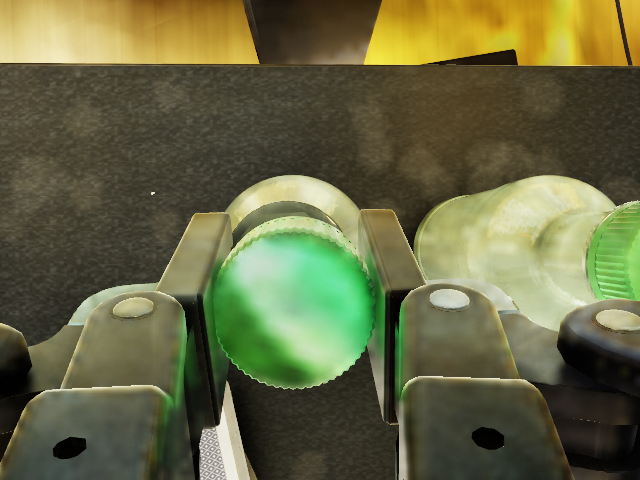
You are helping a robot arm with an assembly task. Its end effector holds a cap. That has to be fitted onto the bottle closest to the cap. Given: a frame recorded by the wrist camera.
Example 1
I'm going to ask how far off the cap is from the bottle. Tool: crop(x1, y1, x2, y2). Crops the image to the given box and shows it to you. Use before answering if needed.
crop(130, 130, 410, 410)
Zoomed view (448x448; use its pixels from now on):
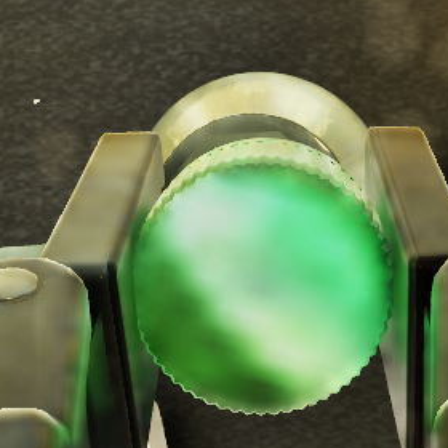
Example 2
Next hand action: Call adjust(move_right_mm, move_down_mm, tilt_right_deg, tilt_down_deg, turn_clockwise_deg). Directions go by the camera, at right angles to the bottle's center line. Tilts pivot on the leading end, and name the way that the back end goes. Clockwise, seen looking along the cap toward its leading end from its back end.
adjust(-1.9, -3.7, 0, -8, 0)
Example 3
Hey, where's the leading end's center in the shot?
(265, 254)
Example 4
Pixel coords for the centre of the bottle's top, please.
(249, 219)
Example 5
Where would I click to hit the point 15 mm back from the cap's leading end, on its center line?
(262, 289)
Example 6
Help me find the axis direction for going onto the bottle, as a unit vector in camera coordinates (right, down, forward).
[-0.02, 0.00, 1.00]
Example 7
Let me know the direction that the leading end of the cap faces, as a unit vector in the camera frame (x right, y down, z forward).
[-0.02, -0.15, 0.99]
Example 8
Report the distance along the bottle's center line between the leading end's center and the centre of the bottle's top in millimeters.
Hard to tell when looking along the axis: roughly 2 to 14 mm. A look from the side would help.
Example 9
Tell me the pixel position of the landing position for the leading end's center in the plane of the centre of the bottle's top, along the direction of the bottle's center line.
(265, 251)
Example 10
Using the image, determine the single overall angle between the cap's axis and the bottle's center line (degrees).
8.4°
